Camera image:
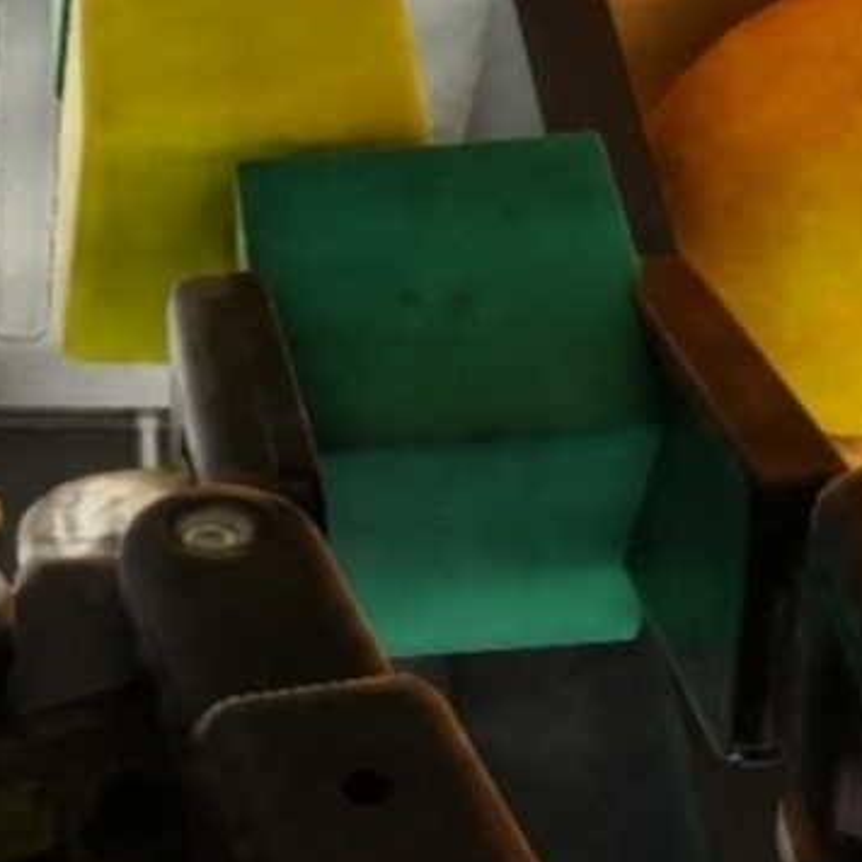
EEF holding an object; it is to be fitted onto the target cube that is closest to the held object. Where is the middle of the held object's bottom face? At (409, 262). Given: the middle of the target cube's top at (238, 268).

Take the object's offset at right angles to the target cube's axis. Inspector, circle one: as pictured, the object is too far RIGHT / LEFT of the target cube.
Right
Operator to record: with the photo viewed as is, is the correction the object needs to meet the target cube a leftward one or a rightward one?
Leftward
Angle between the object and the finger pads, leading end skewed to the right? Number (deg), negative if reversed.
0
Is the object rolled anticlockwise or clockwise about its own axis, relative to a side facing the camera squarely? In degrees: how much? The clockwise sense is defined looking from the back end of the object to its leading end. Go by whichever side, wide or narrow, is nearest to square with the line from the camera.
Clockwise, 9°
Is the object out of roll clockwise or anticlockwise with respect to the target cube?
Anticlockwise
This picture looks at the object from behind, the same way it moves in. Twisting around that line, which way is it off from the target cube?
Counterclockwise.
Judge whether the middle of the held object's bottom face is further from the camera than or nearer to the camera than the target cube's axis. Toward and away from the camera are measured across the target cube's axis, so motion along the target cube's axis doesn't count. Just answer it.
Nearer
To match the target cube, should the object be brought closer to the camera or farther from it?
Farther
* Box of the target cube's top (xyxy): [62, 145, 435, 377]
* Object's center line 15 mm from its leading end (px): (437, 403)
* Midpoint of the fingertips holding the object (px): (432, 361)
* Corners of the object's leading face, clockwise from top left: (234, 157), (600, 127), (566, 356), (240, 382)
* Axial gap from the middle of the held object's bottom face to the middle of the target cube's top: 2.6 mm
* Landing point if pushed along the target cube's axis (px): (405, 239)
